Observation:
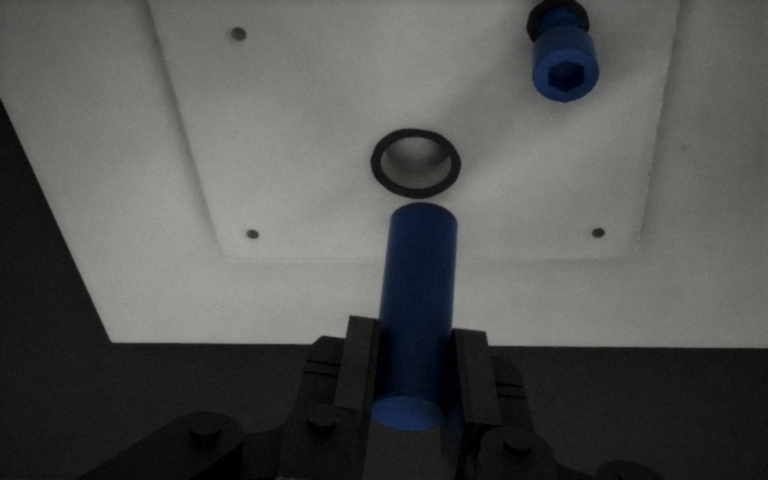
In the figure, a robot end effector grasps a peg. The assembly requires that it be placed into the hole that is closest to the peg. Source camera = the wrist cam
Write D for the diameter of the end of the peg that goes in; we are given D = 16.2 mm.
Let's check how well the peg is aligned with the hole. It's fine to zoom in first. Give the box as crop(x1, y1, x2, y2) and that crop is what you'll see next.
crop(210, 50, 640, 480)
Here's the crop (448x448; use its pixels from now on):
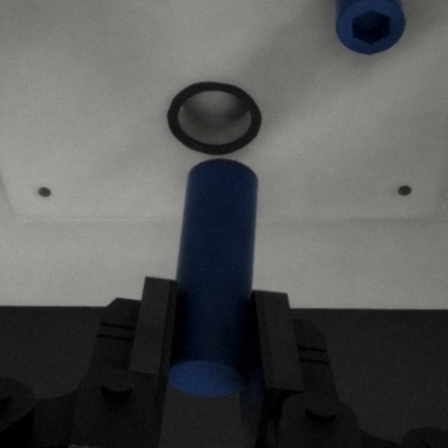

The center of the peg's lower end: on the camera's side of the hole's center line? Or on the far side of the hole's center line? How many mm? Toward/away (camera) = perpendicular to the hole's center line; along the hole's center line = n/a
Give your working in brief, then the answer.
Leading end at (222, 180), hole at (214, 119)
Gap along the axis ≈ 14.2 mm
Pushed straight in, it lands at (225, 138)
Its miss has a component of 18.4 px away from the camera
Scale that way ≈ 3.24 px/mm
Offset = 18.4 / 3.24 = 5.7 mm
Answer: Far side, 5.7 mm

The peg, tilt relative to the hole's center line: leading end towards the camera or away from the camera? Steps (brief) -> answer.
Leading end at (222, 180)
30 mm back along its center line: (212, 292)
If it were straight, that would be at (217, 281)
The difference has a component of 12.1 px away from the camera
At about 3.13 px/mm, that's 12.1 / 3.13 = 3.9 mm
Its tail end leans asin(3.9 / 30) = 7° that way, so its leading end points towards the camera
Answer: Towards

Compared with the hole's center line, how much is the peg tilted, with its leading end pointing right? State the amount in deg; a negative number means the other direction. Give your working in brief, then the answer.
Leading end at (222, 180)
30 mm back along its center line: (212, 292)
If it were straight, that would be at (217, 281)
The difference has a component of 3.3 px left
At about 4.87 px/mm, that's 3.3 / 4.87 = 0.7 mm
Its tail end leans asin(0.7 / 30) = 1° that way, so its leading end points right
Answer: 1

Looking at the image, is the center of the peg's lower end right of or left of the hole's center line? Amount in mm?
Right, 2.8 mm

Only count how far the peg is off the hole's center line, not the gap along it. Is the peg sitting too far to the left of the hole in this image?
No
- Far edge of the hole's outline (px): (213, 147)
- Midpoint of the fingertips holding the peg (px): (209, 343)
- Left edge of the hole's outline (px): (177, 117)
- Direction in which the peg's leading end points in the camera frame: [0.09, -0.79, 0.61]
